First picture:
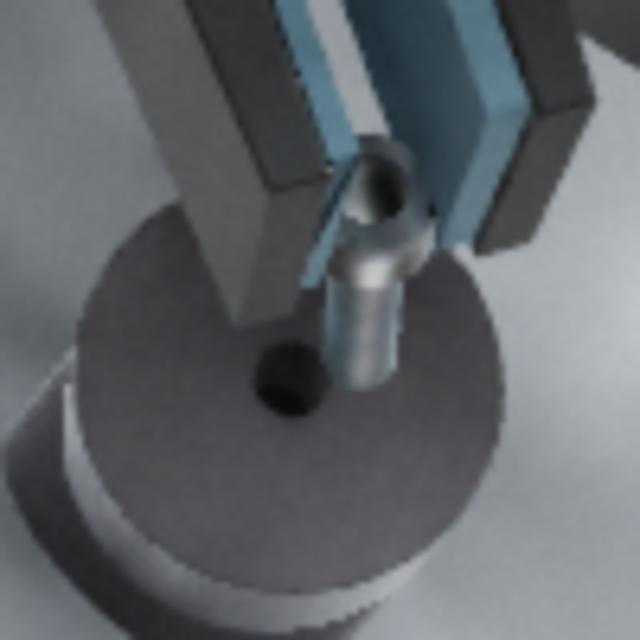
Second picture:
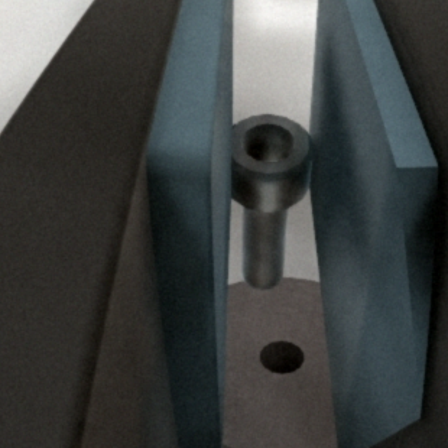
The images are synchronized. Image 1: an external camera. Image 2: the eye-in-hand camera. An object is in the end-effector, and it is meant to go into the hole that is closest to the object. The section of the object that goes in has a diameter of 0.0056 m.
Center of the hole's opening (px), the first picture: (292, 379)
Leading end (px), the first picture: (359, 360)
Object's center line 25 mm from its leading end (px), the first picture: (370, 195)
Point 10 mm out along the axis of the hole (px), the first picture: (306, 350)
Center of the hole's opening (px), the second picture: (281, 357)
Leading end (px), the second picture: (262, 274)
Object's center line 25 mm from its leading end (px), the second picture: (268, 149)
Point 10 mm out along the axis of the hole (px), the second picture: (284, 310)
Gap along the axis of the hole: 0.0142 m
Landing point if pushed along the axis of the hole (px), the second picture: (261, 343)
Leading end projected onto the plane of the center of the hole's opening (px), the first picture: (336, 400)
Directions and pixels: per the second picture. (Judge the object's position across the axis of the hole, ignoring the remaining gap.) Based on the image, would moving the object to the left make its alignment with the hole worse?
Yes
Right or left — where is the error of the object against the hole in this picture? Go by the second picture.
Left
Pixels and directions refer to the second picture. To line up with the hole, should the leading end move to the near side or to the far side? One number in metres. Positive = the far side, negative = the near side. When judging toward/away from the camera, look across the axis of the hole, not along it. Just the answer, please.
-0.0026
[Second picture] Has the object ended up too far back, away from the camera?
Yes
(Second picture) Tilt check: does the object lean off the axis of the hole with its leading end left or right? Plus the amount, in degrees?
Left, 1°
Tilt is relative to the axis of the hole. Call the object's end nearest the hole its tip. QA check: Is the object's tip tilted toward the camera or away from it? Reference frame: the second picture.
The tip is tilted 15° away from the camera.
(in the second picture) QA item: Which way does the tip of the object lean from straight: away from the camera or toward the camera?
The tip leans 15° away from the camera.
